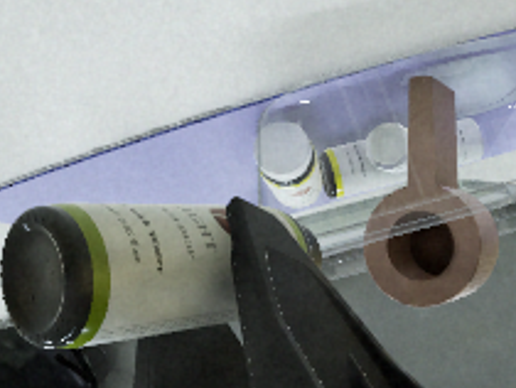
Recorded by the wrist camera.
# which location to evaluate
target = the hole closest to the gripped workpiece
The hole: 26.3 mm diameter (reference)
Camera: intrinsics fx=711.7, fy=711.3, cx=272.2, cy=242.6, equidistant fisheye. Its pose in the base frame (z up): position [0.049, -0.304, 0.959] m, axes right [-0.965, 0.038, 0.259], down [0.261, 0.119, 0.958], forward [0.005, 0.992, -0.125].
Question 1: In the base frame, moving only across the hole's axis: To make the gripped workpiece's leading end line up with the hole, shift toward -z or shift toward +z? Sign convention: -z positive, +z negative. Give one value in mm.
1.4

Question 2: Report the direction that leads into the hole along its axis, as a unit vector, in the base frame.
[-0.48, 0.88, 0.00]

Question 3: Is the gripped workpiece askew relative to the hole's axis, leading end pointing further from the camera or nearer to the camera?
Nearer

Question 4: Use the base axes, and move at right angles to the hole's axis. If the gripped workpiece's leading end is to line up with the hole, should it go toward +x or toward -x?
+x

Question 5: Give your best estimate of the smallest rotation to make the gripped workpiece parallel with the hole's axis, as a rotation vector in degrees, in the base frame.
[-2, -1, -7]

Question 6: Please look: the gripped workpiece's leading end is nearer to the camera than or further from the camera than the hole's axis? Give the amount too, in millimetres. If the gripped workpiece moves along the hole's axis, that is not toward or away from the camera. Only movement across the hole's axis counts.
Nearer, 4.5 mm

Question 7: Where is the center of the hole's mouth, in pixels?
(420, 245)

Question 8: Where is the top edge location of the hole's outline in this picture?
(416, 210)

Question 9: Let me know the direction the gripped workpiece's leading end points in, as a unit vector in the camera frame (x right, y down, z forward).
[0.61, -0.03, 0.79]

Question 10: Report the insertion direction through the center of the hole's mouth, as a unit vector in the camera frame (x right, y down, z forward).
[0.50, -0.02, 0.87]

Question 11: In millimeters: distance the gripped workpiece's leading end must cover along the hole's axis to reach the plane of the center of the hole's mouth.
Can't tell exactly at this size: probably 94 to 122 mm. A closer look would help.

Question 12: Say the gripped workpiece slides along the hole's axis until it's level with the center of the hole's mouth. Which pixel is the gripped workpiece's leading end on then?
(431, 246)
